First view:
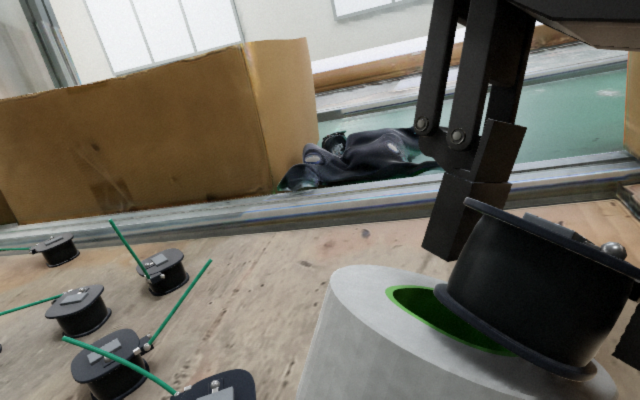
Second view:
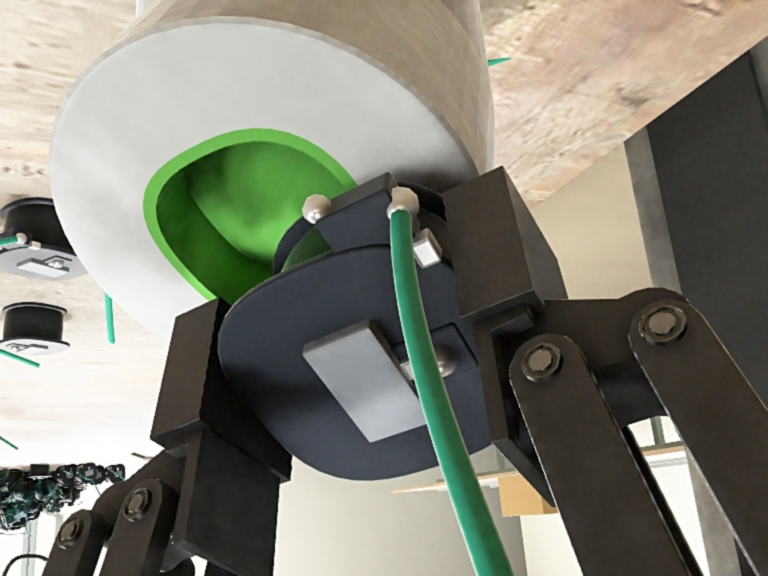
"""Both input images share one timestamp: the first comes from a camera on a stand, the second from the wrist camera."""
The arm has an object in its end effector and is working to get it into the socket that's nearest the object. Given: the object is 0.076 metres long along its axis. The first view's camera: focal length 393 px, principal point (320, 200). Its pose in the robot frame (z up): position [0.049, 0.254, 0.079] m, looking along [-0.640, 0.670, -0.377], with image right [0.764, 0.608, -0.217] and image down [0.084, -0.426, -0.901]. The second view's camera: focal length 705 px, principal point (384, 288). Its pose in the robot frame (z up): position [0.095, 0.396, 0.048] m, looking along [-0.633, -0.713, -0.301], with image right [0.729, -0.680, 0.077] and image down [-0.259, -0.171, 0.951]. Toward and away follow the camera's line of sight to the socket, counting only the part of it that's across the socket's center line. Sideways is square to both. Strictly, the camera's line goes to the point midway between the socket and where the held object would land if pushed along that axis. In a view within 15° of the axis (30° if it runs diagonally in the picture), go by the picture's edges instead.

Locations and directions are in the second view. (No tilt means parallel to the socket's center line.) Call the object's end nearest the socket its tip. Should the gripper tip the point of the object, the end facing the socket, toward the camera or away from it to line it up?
Toward the camera
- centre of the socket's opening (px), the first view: (459, 315)
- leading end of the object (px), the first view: (507, 329)
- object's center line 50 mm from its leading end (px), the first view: (628, 105)
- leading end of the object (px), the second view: (386, 282)
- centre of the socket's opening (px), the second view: (267, 239)
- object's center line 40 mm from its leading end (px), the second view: (353, 499)
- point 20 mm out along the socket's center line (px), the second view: (231, 330)
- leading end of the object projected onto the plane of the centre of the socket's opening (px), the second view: (391, 257)
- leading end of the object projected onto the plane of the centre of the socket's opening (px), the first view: (499, 354)
